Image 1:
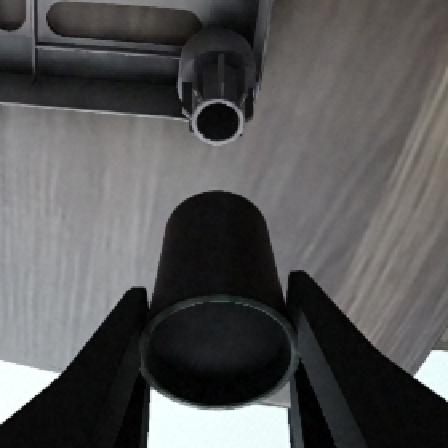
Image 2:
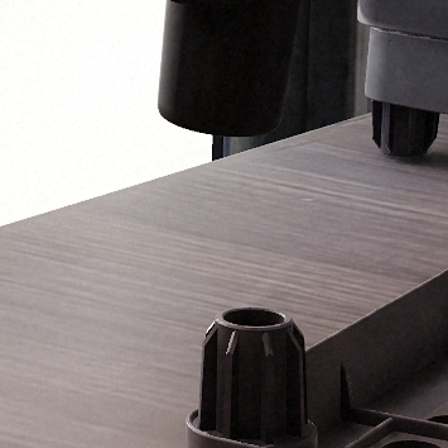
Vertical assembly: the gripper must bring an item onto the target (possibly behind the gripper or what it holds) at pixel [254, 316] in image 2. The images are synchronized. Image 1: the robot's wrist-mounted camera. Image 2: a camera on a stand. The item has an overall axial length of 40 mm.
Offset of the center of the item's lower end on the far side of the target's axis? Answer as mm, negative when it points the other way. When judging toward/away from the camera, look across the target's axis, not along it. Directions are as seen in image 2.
3.6
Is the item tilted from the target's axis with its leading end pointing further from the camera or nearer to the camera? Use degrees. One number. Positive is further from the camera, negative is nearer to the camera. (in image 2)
3
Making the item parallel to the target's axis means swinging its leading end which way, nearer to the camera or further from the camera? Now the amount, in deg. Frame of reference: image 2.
nearer, 3 degrees
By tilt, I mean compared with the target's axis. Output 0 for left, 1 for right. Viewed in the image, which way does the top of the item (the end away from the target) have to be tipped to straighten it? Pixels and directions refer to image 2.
0
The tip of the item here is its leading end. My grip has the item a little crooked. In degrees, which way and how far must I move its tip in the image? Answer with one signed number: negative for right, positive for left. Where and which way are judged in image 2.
-6°
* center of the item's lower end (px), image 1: (216, 232)
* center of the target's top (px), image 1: (217, 122)
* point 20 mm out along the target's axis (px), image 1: (218, 162)
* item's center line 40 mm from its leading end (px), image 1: (218, 358)
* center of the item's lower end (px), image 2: (218, 120)
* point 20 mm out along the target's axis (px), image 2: (257, 210)
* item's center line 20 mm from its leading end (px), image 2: (231, 12)
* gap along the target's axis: 35.7 mm
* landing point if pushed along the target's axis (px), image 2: (213, 309)
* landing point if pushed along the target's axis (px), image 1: (215, 149)
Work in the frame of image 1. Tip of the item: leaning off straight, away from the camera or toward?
Away
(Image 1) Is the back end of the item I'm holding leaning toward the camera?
Yes.
